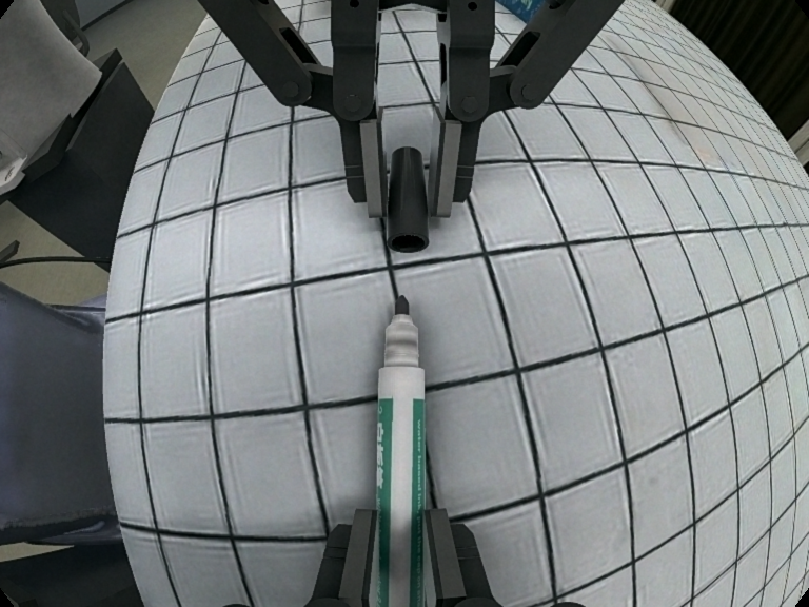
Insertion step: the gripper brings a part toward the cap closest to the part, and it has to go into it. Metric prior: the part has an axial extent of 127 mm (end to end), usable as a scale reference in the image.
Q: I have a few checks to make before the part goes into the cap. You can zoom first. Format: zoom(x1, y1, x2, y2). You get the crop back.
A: zoom(300, 210, 470, 380)
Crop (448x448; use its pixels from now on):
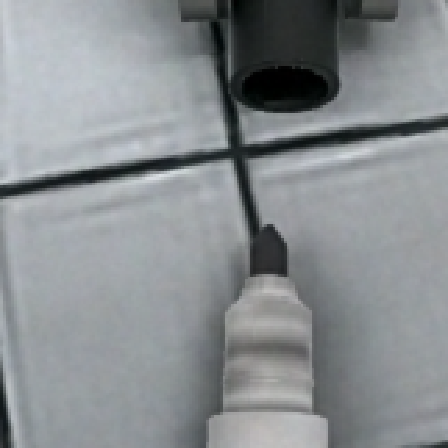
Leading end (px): (269, 225)
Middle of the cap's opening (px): (284, 88)
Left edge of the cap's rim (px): (240, 89)
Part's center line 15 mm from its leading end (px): (268, 334)
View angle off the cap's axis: 61.0°
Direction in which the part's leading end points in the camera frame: [0.00, -0.94, 0.33]
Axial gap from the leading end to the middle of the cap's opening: 19.4 mm
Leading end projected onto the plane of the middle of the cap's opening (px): (268, 96)

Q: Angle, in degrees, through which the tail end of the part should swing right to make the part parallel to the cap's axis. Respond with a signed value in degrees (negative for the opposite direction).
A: +0.6

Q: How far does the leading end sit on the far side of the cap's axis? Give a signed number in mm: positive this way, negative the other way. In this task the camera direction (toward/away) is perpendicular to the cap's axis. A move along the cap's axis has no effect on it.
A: +2.2

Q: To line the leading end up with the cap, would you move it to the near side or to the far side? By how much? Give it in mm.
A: 2.2 mm to the near side
